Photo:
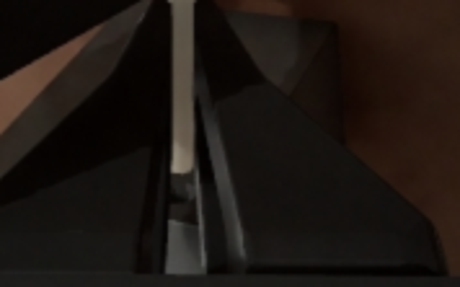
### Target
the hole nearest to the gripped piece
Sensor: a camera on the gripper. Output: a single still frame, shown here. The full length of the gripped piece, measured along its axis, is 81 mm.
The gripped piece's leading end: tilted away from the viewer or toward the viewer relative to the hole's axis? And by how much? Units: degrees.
3.4° away
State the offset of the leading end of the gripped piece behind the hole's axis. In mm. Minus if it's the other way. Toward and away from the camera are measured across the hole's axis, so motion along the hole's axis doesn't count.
4.0
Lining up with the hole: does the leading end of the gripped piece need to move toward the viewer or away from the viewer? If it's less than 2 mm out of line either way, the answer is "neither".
toward
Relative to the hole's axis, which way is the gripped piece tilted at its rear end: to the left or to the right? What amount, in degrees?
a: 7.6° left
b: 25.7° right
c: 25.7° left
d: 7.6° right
d
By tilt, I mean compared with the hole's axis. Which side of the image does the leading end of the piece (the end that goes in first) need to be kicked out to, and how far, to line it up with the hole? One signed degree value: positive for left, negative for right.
-7.6°
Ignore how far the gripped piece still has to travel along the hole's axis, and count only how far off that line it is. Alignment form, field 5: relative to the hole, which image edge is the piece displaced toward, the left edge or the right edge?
Right edge
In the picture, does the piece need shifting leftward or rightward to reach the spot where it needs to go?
It needs shifting leftward.
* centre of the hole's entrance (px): (178, 193)
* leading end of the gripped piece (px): (179, 167)
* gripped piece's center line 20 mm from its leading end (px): (180, 73)
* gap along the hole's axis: 2.5 mm
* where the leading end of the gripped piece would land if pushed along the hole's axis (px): (181, 178)
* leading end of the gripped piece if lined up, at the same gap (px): (176, 181)
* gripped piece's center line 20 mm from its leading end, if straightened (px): (164, 71)
